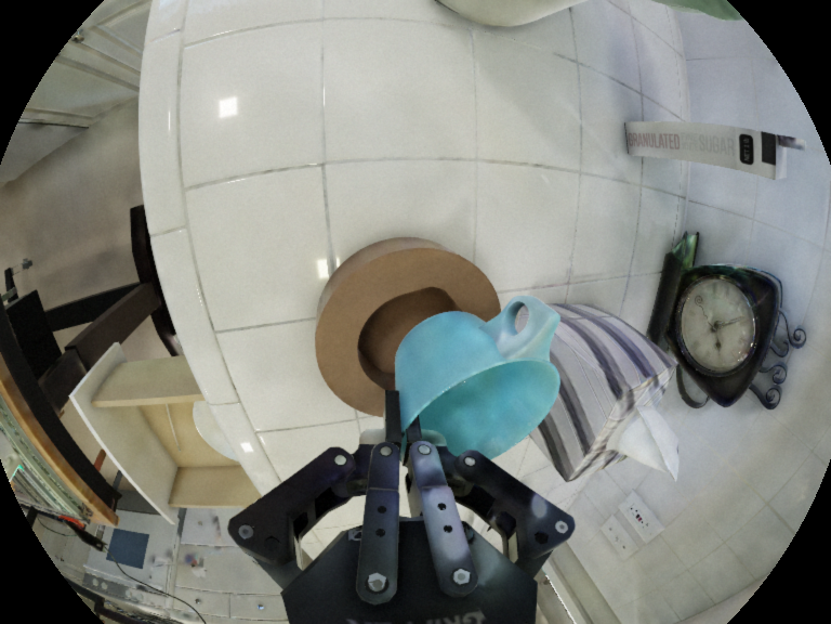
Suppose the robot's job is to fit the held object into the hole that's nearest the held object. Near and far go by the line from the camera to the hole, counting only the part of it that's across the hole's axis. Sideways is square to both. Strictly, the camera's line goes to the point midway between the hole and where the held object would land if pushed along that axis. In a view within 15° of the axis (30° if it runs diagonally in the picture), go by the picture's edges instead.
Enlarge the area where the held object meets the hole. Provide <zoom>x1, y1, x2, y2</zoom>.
<zoom>290, 250, 540, 500</zoom>
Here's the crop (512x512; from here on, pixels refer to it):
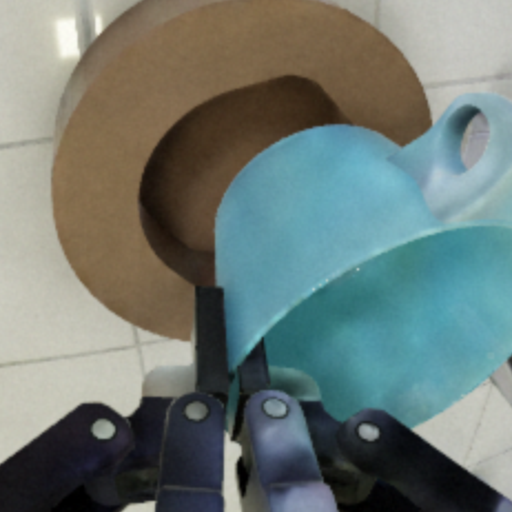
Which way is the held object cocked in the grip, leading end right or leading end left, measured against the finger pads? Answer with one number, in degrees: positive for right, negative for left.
-14
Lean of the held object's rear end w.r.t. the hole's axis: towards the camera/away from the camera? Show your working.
If it were straight, the held object would be seen about 38° from end-on
It's seen about 47° from end-on
Its rear end leans 47 - 38 = 9° away from the camera, so its leading end points towards the camera
Answer: away
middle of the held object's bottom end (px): (311, 207)
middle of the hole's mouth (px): (257, 196)
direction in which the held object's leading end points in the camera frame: [-0.31, -0.53, 0.79]
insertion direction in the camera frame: [-0.28, -0.41, 0.87]
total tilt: 9°
